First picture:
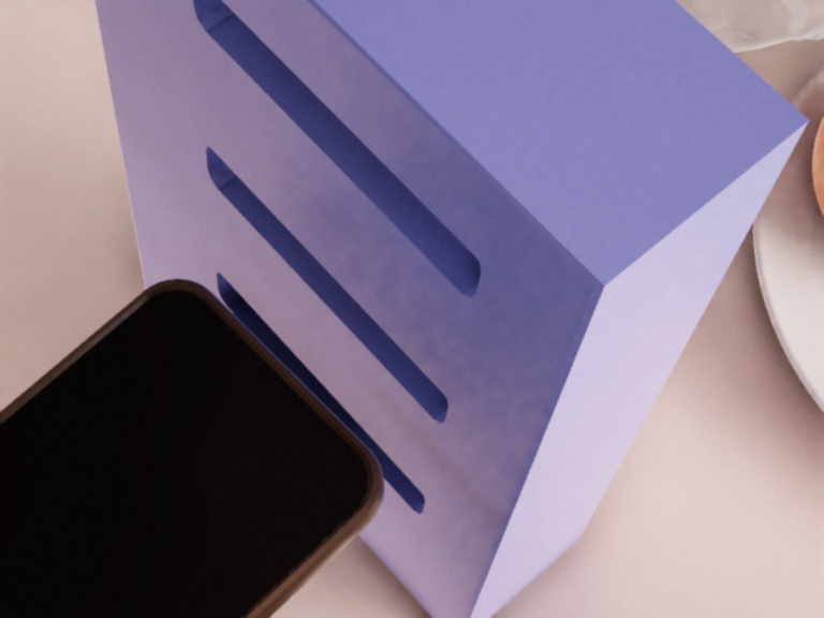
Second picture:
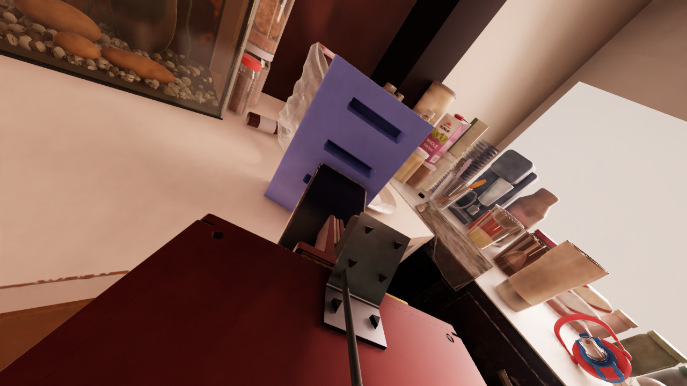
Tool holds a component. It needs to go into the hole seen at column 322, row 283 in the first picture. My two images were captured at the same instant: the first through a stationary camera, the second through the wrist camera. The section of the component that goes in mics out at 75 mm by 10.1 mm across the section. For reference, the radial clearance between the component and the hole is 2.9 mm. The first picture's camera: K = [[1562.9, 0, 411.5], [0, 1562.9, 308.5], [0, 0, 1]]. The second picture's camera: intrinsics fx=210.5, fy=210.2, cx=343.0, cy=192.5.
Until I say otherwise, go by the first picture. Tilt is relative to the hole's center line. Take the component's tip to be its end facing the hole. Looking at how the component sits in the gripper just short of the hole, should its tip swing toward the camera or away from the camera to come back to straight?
Its tip should swing 4° away from the camera.

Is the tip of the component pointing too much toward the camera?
Yes

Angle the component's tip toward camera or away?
away

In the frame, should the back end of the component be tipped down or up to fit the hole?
up

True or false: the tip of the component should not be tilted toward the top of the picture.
True

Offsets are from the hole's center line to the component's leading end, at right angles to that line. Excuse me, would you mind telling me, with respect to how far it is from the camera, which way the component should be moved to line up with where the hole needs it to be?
Nearer the camera

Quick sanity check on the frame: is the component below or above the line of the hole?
Below

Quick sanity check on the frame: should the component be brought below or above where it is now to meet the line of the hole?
Above

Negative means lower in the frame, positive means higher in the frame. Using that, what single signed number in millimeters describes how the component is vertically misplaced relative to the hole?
-11 mm
